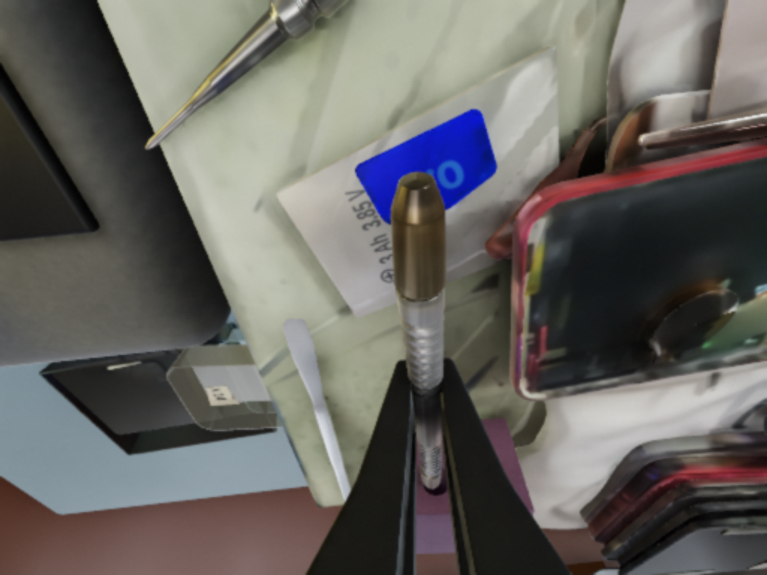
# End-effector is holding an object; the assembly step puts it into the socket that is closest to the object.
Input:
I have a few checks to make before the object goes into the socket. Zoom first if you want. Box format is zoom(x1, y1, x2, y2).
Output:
zoom(360, 370, 510, 520)
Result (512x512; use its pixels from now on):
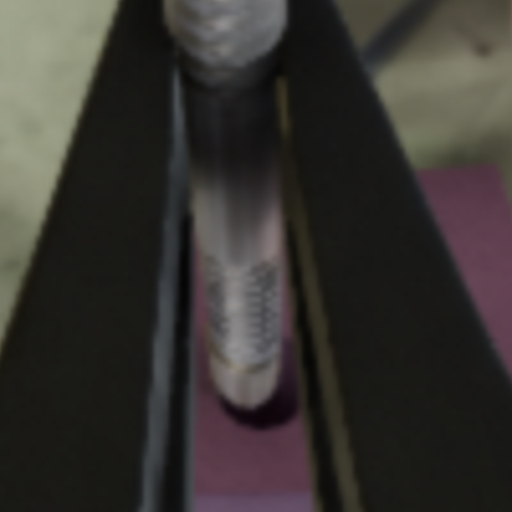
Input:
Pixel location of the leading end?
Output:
(246, 381)
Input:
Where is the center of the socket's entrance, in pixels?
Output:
(260, 377)
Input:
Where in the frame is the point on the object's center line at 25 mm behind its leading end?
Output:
(243, 319)
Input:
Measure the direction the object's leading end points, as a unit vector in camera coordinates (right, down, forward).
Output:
[0.12, 0.67, 0.73]
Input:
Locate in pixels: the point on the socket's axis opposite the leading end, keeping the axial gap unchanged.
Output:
(259, 365)
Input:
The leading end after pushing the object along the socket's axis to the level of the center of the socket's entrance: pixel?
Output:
(247, 392)
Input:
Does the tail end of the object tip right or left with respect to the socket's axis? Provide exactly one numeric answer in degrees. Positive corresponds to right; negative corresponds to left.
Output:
+1
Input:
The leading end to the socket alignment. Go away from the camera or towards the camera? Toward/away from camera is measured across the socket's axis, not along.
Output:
away
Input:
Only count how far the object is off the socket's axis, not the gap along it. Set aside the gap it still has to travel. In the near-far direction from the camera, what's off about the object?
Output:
It's too near the camera.
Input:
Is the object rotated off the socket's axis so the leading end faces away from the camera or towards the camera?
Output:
away
